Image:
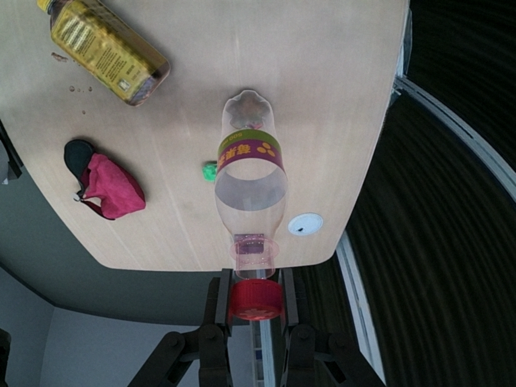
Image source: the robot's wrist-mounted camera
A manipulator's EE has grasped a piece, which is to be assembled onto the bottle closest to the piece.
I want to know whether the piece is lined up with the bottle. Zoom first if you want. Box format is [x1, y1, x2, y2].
[200, 230, 300, 330]
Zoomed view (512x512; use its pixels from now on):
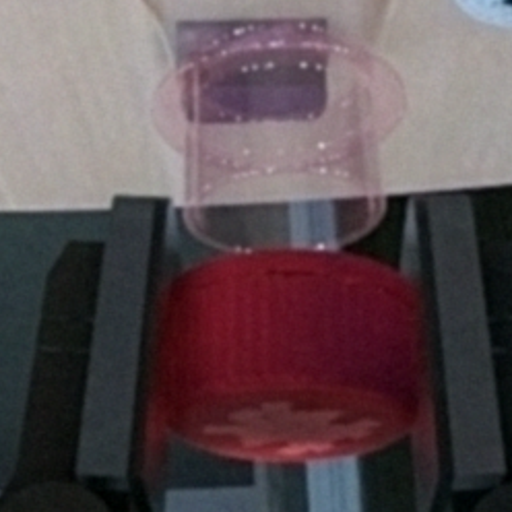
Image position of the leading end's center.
[291, 301]
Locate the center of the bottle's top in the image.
[284, 216]
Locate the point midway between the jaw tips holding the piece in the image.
[291, 281]
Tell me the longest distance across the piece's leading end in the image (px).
249
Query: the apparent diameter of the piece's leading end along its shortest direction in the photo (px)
100
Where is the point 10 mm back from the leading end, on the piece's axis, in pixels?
[291, 379]
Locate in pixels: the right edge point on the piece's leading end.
[415, 298]
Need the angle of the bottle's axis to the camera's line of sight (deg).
64
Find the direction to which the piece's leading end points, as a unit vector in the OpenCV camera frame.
[0.00, -0.68, 0.73]
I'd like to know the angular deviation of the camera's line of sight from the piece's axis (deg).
66
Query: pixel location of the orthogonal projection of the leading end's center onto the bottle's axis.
[290, 300]
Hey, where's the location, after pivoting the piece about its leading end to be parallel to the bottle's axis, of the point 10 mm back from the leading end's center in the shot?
[296, 379]
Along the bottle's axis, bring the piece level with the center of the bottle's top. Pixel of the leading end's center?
[285, 217]
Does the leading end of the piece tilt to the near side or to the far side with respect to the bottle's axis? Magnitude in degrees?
2° to the far side
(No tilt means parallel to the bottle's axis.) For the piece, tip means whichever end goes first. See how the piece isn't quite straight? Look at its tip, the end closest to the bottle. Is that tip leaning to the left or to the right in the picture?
Right
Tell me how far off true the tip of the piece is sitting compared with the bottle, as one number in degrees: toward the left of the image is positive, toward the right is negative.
-3°
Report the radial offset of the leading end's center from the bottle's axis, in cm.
0.03
